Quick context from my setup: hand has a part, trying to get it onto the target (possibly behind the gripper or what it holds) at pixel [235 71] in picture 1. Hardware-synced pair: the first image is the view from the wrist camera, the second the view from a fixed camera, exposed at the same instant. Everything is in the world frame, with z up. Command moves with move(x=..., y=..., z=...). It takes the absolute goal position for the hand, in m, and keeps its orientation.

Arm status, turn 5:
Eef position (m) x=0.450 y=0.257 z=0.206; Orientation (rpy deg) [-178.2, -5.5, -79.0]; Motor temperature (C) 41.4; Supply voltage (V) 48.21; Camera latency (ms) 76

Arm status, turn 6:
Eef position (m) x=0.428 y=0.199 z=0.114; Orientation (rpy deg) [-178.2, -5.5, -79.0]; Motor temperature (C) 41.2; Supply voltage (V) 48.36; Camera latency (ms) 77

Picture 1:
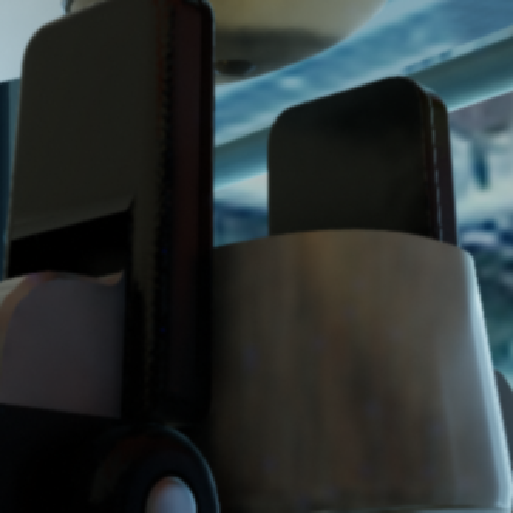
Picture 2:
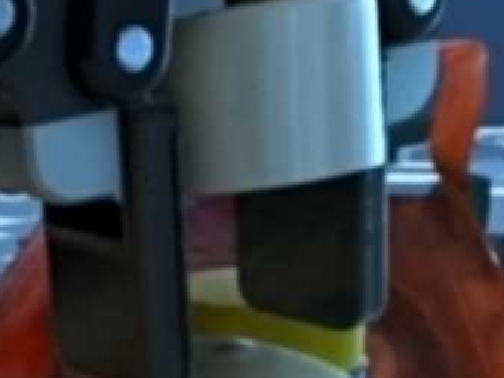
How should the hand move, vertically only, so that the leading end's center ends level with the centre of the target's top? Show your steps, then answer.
Now at x=0.428 y=0.199 z=0.114
Move by x=0.000 y=0.000 z=-0.024
x: 0.428 + 0.000 = 0.428
y: 0.199 + 0.000 = 0.199
z: 0.114 - 0.024 = 0.090
Answer: move(x=0.428, y=0.199, z=0.090)
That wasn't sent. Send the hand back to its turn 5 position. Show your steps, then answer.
Now at x=0.428 y=0.199 z=0.114
Move by x=0.022 y=0.058 z=0.092
x: 0.428 + 0.022 = 0.450
y: 0.199 + 0.058 = 0.257
z: 0.114 + 0.092 = 0.206
Answer: move(x=0.450, y=0.257, z=0.206)
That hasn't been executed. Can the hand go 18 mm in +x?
move(x=0.446, y=0.199, z=0.114)
